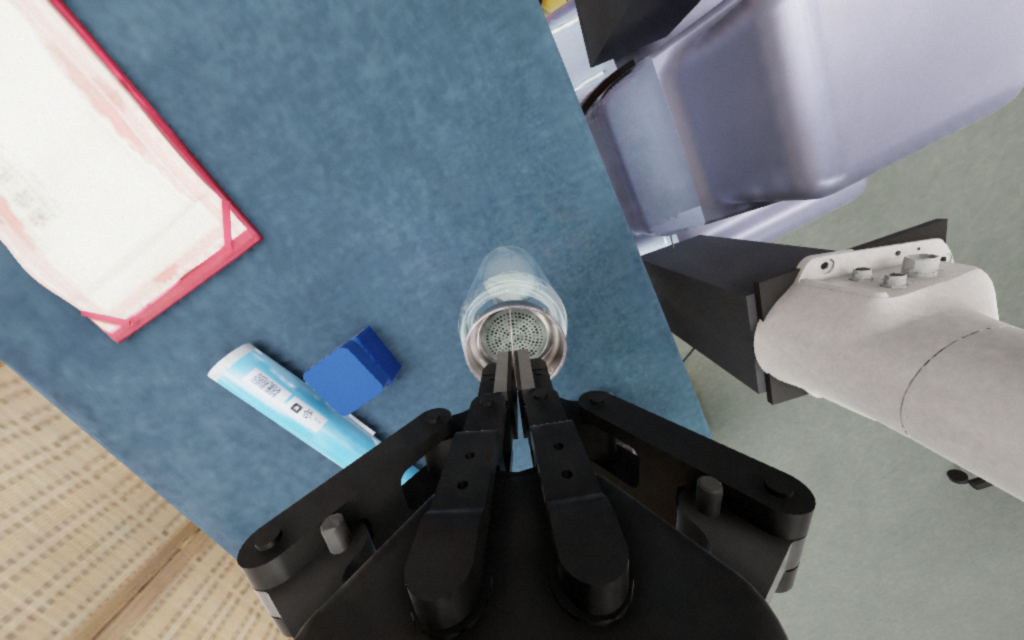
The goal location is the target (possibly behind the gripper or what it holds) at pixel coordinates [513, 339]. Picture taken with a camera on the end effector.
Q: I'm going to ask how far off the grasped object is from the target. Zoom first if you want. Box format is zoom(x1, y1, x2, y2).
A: zoom(420, 220, 620, 420)
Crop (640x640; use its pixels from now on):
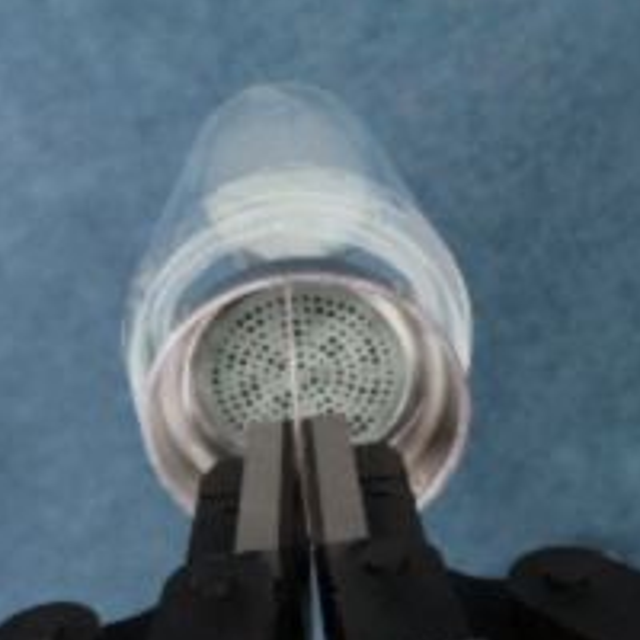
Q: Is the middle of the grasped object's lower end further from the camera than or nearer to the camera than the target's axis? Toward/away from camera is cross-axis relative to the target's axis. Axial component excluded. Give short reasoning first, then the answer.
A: Leading end at (302, 376), target at (300, 383)
Gap along the axis ≈ 4.4 mm
Pushed straight in, it lands at (301, 366)
Its miss has a component of 15.9 px nearer to the camera
Scale that way ≈ 5.35 px/mm
Offset = 15.9 / 5.35 = 3.0 mm
So: Nearer
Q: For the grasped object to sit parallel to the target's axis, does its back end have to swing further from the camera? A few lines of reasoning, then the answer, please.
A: Leading end at (302, 376)
10 mm back along its center line: (305, 407)
If it were straight, that would be at (305, 399)
The difference has a component of 8.4 px further from the camera
At about 5.74 px/mm, that's 8.4 / 5.74 = 1.5 mm
Its back end leans asin(1.5 / 10) = 9° that way, so its leading end points nearer to the camera
So: No
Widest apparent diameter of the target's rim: 300 px
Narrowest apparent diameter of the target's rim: 276 px
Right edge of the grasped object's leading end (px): (430, 364)
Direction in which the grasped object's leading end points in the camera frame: [-0.03, -0.45, 0.89]
